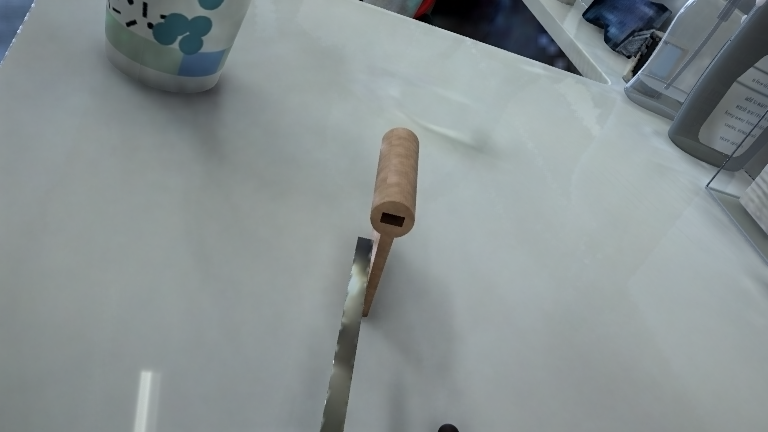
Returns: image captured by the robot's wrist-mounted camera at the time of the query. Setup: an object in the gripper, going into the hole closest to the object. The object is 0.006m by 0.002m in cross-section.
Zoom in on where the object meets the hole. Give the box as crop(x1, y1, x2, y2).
crop(320, 190, 430, 300)
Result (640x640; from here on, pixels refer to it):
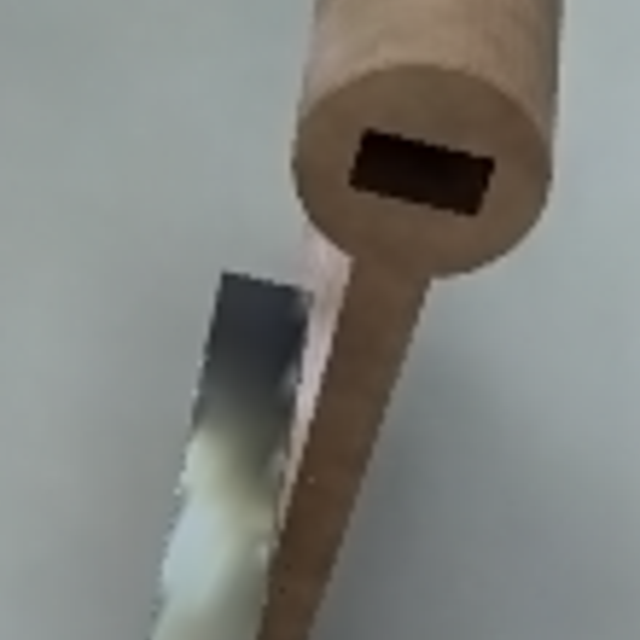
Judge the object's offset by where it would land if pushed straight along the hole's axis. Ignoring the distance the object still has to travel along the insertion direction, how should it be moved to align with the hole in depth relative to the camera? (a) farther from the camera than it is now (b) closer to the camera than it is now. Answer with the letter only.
b
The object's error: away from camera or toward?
Away from the camera.
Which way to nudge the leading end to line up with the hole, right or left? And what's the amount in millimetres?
Right, 9 mm
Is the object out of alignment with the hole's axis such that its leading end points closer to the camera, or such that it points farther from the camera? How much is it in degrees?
Farther, 2 deg
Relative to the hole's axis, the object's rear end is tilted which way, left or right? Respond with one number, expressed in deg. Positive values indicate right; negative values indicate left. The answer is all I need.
-1
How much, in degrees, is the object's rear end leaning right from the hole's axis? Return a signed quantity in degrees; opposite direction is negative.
-1
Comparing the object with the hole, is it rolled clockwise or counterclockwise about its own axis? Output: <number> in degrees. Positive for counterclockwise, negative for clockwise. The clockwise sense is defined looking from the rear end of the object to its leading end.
1
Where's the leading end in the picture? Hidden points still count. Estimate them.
(264, 293)
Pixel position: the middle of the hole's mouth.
(421, 173)
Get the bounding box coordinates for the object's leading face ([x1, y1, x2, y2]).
[215, 270, 314, 316]
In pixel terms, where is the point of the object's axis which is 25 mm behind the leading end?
(222, 531)
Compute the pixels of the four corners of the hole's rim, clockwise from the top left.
(364, 128), (496, 159), (478, 218), (346, 187)
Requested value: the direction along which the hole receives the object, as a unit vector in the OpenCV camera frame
[0.07, -0.55, 0.83]
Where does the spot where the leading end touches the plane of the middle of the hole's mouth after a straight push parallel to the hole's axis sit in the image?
(277, 213)
